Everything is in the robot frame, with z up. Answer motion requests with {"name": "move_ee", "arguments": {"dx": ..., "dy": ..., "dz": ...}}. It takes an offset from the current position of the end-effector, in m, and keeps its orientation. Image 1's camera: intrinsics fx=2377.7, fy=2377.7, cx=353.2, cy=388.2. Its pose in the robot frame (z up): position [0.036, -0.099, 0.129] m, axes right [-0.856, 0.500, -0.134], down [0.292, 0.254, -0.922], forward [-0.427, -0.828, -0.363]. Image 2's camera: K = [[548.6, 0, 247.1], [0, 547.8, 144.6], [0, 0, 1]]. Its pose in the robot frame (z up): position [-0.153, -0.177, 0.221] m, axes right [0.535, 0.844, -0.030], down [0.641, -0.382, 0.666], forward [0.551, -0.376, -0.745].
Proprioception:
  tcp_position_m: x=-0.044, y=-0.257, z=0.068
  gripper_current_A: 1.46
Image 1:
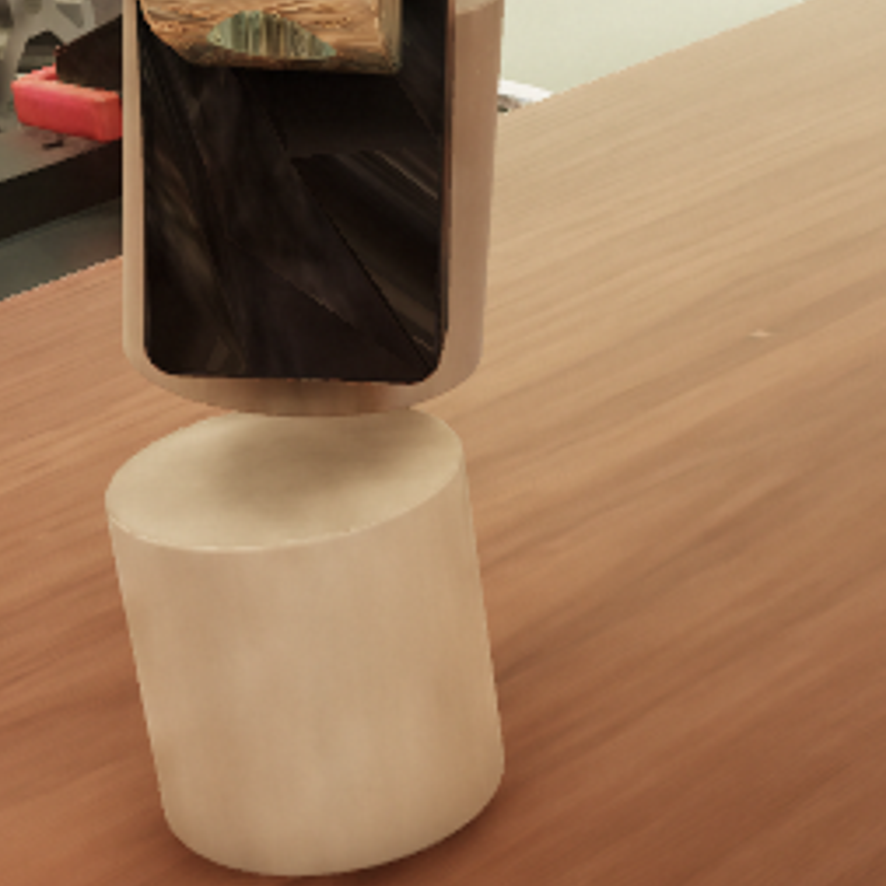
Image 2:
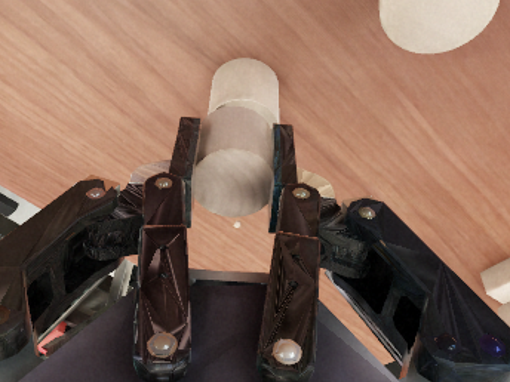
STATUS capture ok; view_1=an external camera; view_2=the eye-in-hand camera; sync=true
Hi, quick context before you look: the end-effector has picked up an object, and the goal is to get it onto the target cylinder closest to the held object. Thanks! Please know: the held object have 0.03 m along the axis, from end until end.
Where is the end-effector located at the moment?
x=-0.044, y=-0.257, z=0.068
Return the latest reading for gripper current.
1.46 A
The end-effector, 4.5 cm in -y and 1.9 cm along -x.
{"name": "move_ee", "arguments": {"dx": -0.019, "dy": -0.045, "dz": 0.000}}
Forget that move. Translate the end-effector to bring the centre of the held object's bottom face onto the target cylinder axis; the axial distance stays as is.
{"name": "move_ee", "arguments": {"dx": 0.004, "dy": 0.001, "dz": 0.000}}
